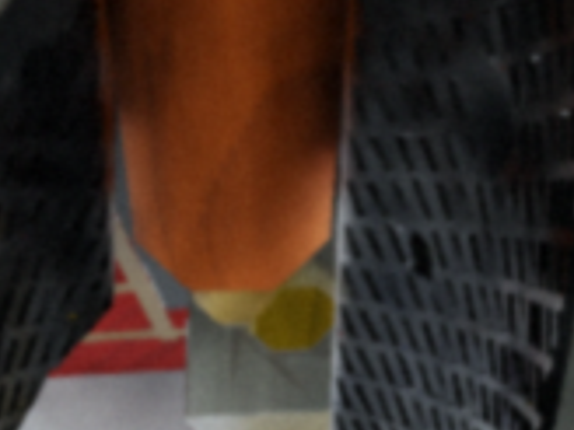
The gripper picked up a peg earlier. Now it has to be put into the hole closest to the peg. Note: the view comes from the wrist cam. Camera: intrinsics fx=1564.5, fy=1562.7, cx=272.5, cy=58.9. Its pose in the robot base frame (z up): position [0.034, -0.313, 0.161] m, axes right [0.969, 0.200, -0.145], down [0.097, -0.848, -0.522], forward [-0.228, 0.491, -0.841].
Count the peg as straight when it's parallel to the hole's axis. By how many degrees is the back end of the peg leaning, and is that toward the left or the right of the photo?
10°, toward the right.
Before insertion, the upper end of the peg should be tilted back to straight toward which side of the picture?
Left
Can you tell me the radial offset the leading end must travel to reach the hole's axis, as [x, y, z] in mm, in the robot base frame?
[4.0, 1.5, 0.0]
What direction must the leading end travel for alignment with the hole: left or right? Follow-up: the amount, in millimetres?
Right, 4.2 mm
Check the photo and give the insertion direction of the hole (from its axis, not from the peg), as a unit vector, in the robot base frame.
[0.00, 0.00, -1.00]
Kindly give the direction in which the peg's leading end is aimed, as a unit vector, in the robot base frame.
[-0.14, -0.08, -0.99]
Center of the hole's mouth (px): (289, 299)
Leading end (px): (234, 308)
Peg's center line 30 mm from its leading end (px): (230, 90)
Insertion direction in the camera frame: [0.15, 0.52, 0.84]
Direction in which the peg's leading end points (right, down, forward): [-0.01, 0.57, 0.82]
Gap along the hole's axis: 0.6 mm
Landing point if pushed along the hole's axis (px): (235, 311)
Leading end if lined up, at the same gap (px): (288, 297)
